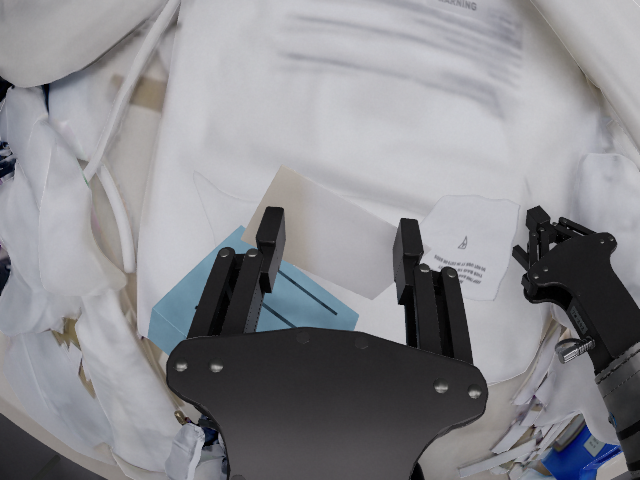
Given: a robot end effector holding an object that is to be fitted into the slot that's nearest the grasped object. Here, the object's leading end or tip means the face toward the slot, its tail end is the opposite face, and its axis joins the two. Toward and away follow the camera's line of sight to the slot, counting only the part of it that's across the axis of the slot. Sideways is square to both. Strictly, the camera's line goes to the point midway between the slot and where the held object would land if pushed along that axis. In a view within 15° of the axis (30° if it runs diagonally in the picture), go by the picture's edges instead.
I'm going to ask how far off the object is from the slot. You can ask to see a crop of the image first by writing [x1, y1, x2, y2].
[160, 160, 450, 450]
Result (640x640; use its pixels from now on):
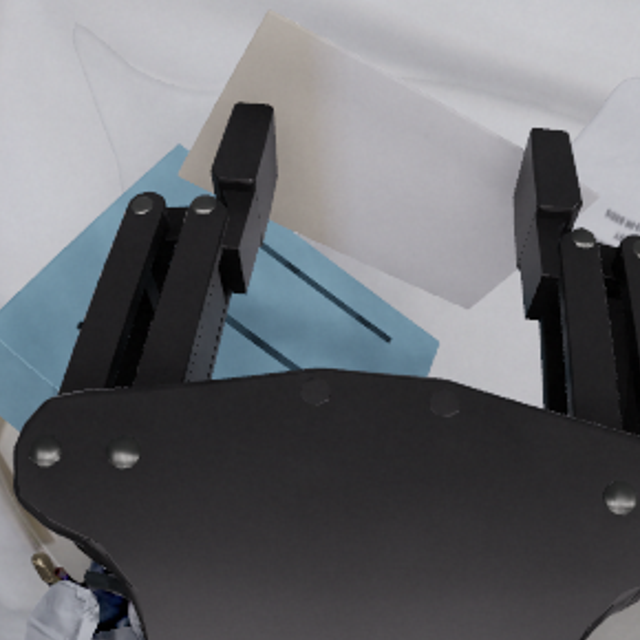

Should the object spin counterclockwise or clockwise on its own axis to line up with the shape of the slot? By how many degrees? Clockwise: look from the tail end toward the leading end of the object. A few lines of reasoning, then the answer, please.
Across its leading end, its midline runs from [179, 176] to [466, 308]
Matched to the slot, that would run from [199, 146] to [461, 343]
So it's rolled about 17° counterclockwise
Answer: 17 degrees clockwise

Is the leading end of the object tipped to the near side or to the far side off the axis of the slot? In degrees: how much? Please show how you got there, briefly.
If it were straight, the object would be seen about 47° from end-on
It's seen about 47° from end-on
Its tail end leans 47 - 47 = 0°
Answer: 0 degrees

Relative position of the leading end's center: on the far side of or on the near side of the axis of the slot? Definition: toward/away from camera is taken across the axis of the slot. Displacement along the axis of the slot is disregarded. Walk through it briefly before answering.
Leading end at [332, 247], slot at [250, 336]
Gap along the axis ≈ 52.1 mm
Pushed straight in, it lands at [239, 351]
Its miss has a component of 19.4 px to the near side
Scale that way ≈ 2.89 px/mm
Offset = 19.4 / 2.89 = 6.7 mm
Answer: near side
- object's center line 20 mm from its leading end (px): [380, 192]
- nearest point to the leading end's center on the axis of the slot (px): [344, 231]
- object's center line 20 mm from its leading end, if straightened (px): [381, 192]
